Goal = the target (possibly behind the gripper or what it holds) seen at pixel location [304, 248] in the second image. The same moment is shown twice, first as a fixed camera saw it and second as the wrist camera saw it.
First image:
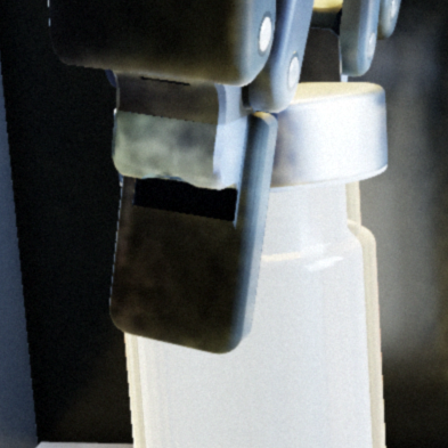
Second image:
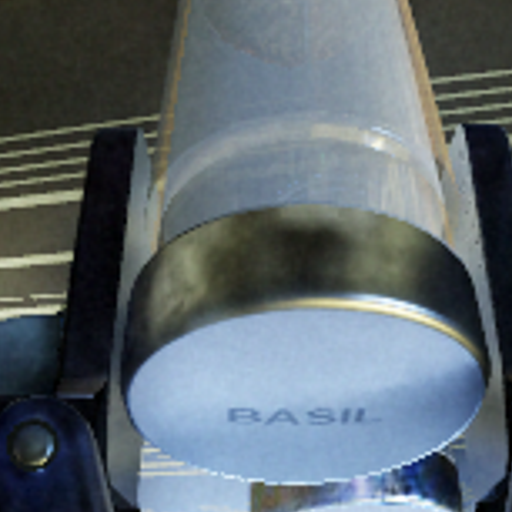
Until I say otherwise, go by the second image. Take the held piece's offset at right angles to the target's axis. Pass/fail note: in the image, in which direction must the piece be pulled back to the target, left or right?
Right
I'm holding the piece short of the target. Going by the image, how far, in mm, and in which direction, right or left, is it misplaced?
1 mm, left
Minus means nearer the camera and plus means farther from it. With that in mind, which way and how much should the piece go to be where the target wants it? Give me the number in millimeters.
-2 mm
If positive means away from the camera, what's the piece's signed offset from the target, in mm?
+2 mm
